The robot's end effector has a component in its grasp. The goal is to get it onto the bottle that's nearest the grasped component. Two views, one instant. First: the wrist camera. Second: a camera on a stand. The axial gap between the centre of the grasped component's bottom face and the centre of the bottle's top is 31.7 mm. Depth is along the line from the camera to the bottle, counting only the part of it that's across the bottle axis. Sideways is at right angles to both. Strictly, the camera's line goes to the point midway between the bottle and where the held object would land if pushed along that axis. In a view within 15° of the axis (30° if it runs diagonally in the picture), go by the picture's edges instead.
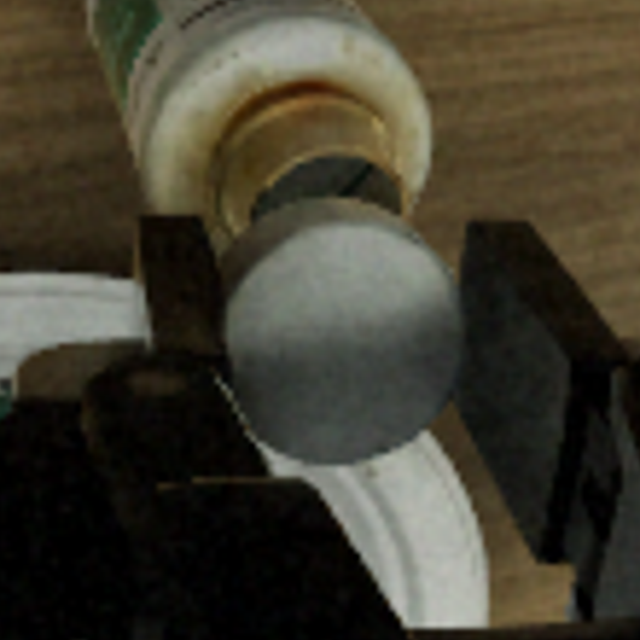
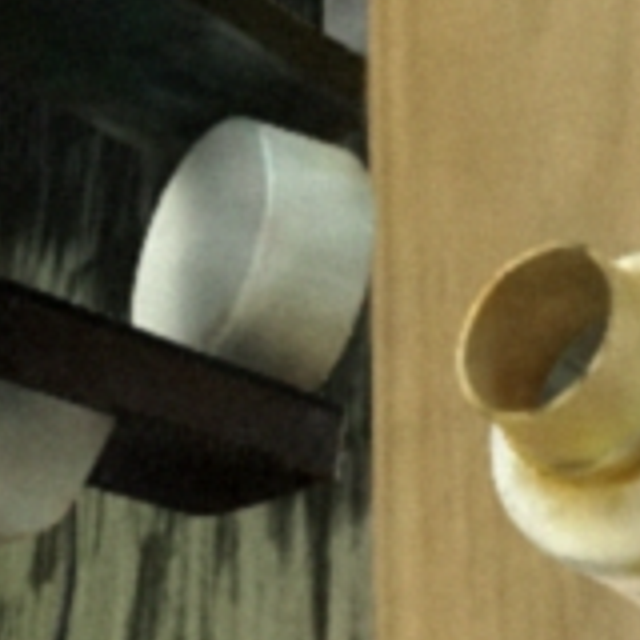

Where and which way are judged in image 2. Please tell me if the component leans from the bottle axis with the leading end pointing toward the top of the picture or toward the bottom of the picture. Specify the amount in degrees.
up, 13 degrees

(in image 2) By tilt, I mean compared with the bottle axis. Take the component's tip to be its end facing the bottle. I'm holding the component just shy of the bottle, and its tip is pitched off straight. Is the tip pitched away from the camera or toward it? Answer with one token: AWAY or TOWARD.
TOWARD

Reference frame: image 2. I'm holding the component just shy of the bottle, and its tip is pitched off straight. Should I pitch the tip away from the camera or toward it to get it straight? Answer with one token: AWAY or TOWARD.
AWAY

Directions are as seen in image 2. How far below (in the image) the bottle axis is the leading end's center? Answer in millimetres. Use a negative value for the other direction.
10.3

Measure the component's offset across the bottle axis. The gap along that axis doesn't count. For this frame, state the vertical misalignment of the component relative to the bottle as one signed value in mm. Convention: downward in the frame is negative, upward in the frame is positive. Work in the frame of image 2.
-10.3 mm
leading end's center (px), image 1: (324, 319)
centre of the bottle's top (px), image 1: (329, 224)
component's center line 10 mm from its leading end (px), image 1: (342, 346)
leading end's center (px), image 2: (298, 288)
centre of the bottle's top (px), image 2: (533, 329)
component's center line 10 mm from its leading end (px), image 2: (207, 256)
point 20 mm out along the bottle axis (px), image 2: (421, 247)
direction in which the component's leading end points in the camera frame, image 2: [0.82, 0.21, 0.53]
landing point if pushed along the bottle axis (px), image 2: (492, 414)
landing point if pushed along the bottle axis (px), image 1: (261, 193)
